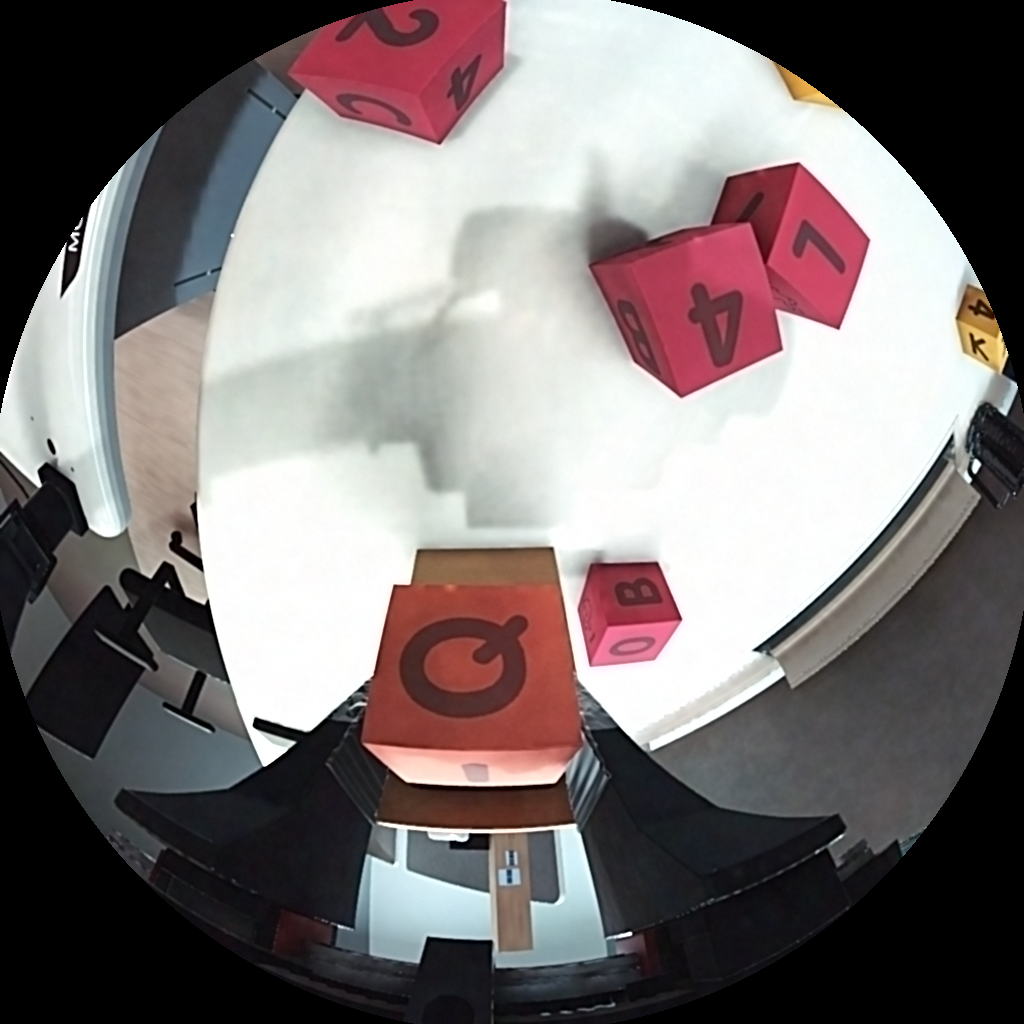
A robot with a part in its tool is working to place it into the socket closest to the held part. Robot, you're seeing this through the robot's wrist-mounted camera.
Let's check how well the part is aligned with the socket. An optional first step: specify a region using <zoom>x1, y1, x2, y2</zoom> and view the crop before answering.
<zoom>340, 580, 600, 840</zoom>
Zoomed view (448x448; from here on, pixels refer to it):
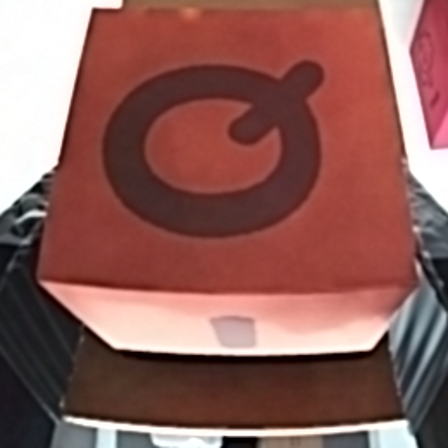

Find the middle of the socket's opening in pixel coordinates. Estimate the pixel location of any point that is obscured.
(245, 256)

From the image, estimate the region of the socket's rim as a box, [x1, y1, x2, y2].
[122, 155, 372, 359]

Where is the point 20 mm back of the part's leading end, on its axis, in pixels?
(236, 209)

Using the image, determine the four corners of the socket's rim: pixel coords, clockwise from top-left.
(140, 157), (350, 155), (372, 358), (122, 359)

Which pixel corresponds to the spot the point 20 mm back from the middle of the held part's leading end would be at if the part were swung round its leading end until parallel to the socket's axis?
(234, 209)

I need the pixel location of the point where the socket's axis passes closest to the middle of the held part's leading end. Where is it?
(240, 232)

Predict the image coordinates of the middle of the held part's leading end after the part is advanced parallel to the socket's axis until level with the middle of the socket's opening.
(245, 266)

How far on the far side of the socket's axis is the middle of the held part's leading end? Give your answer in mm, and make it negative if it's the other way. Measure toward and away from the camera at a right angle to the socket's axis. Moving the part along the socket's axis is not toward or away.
-3

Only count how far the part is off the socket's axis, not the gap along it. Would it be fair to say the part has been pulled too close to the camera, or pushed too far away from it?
pulled

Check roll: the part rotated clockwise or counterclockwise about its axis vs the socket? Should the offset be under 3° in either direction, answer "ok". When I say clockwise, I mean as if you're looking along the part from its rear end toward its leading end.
ok

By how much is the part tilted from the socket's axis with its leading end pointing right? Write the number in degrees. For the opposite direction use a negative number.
-1.1

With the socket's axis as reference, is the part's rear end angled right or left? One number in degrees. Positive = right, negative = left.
1.1
